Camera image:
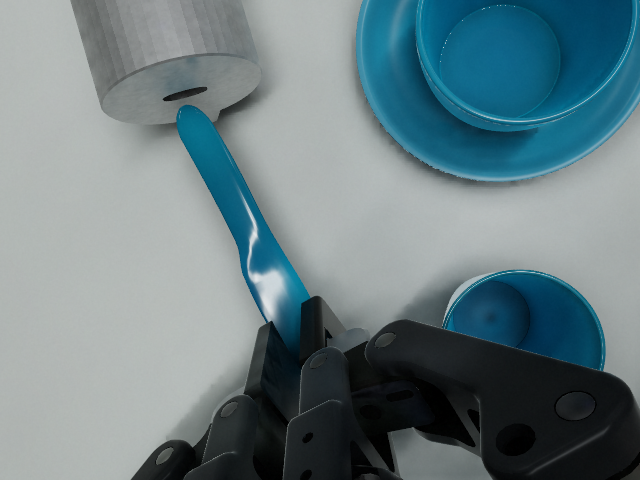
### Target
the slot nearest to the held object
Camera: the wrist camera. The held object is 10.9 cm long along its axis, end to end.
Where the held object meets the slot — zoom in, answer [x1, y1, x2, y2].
[110, 20, 300, 210]
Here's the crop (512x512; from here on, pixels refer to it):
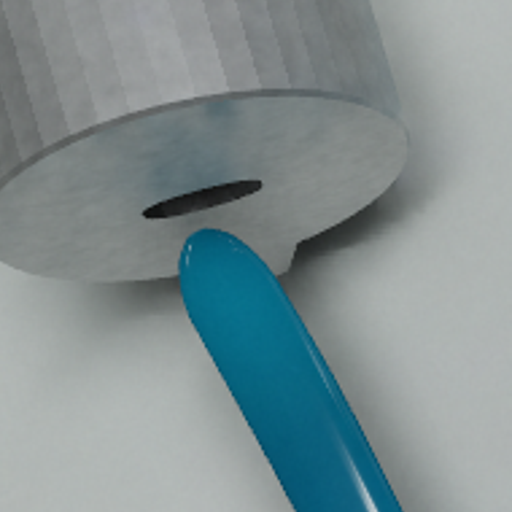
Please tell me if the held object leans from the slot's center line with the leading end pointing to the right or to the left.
Left
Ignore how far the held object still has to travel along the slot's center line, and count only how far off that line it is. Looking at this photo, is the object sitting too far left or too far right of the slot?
It's sitting too far left.
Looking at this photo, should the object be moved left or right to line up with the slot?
It should be moved right.
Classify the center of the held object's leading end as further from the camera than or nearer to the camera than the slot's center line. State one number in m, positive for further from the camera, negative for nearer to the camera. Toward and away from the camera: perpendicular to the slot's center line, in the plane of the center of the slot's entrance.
+0.0046
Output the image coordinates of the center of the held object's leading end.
(198, 233)
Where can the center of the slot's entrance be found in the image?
(202, 199)
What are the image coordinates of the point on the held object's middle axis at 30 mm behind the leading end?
(313, 448)
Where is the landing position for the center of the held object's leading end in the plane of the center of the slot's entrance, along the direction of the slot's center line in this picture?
(193, 216)
